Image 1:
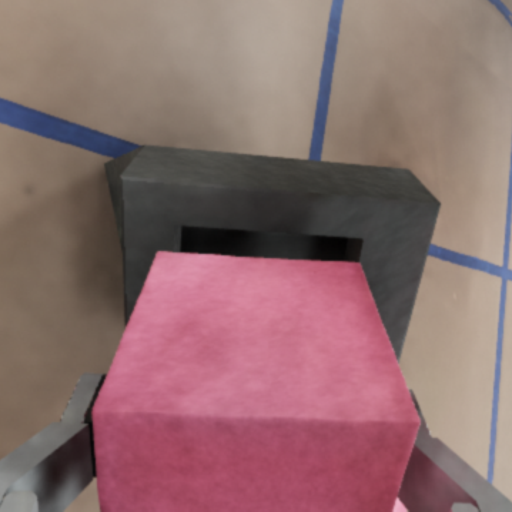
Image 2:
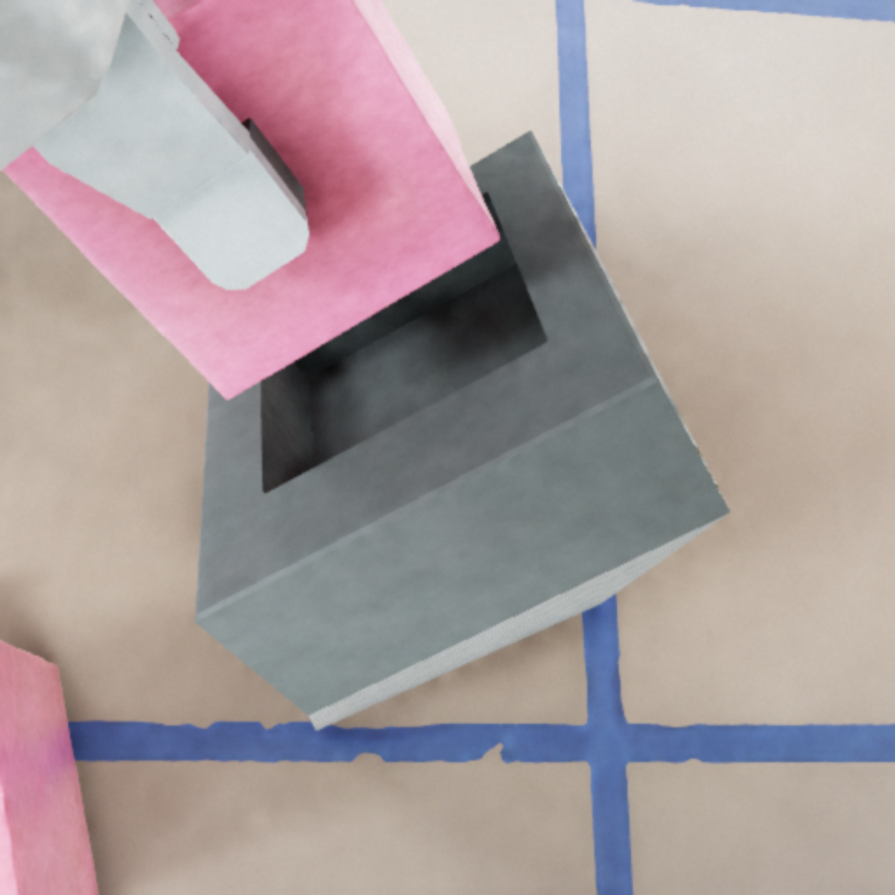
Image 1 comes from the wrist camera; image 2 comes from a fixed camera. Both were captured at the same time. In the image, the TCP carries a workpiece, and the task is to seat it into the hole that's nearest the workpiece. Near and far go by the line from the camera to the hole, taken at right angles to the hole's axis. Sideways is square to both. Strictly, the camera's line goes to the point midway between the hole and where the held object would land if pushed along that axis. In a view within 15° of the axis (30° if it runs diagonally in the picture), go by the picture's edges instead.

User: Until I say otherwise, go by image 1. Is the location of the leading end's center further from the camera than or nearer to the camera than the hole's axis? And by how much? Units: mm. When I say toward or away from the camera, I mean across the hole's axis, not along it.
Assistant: Nearer, 3.8 mm
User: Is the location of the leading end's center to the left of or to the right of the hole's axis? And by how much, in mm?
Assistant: Left, 2.9 mm
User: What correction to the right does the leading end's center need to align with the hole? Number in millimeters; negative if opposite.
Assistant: 2.9
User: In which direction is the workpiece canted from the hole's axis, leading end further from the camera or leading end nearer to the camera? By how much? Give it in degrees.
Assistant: Nearer, 1°
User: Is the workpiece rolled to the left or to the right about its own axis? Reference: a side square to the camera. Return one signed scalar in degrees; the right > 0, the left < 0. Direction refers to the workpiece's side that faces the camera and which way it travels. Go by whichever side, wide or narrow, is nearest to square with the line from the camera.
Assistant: 4
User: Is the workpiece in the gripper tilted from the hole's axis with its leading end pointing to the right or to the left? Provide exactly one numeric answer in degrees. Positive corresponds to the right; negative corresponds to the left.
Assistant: 0
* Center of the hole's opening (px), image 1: (260, 312)
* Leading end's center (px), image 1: (251, 337)
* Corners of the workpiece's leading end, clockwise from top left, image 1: (153, 248), (360, 261), (330, 411), (155, 405)
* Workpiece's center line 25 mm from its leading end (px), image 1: (250, 399)
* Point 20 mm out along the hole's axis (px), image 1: (260, 349)
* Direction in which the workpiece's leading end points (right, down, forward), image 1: [-0.06, -0.43, 0.90]
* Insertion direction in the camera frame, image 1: [-0.05, -0.42, 0.91]
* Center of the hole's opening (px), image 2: (384, 330)
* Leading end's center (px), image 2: (347, 246)
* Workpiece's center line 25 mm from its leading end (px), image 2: (272, 147)
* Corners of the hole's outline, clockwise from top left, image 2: (260, 322), (488, 188), (548, 341), (261, 497)
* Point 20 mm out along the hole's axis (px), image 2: (331, 260)
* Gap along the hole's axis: 19.2 mm
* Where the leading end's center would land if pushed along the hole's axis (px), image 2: (397, 314)
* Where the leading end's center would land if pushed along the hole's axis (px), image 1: (251, 302)
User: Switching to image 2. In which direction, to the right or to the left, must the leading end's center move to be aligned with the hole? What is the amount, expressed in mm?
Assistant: Left, 4.2 mm
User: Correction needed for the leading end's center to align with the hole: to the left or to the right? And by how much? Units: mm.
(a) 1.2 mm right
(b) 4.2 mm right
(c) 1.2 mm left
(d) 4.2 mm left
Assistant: d
